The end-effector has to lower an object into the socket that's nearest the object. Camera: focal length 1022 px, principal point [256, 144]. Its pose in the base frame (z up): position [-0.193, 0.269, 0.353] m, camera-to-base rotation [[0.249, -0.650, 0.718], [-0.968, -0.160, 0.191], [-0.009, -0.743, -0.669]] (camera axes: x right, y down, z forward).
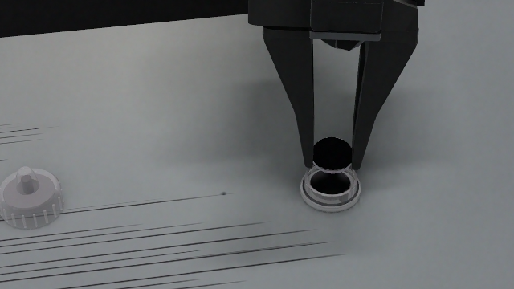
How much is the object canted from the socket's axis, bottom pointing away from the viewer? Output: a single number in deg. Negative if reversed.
12
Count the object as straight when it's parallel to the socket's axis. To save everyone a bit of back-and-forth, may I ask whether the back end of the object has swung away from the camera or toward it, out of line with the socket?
Toward
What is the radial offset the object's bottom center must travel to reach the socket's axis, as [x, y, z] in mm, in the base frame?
[-2.4, -0.4, 0.0]
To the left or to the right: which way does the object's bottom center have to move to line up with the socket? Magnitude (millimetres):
0.0 mm
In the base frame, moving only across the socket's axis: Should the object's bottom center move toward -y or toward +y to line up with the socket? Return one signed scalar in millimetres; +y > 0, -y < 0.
-0.4
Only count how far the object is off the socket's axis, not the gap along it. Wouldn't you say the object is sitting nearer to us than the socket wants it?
No
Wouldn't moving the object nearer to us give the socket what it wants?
Yes
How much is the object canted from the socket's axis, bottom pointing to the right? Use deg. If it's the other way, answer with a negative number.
-1
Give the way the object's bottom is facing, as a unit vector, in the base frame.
[0.20, 0.04, -0.98]
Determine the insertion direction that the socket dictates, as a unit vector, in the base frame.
[0.00, 0.00, -1.00]
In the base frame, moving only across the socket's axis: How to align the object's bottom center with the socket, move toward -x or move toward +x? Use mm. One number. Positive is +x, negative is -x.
-2.4
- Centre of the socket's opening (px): [331, 177]
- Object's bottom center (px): [332, 157]
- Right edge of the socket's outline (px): [354, 179]
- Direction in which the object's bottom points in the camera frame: [0.02, 0.59, 0.81]
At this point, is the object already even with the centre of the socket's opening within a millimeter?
No
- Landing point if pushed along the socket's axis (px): [331, 174]
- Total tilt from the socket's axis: 12 degrees
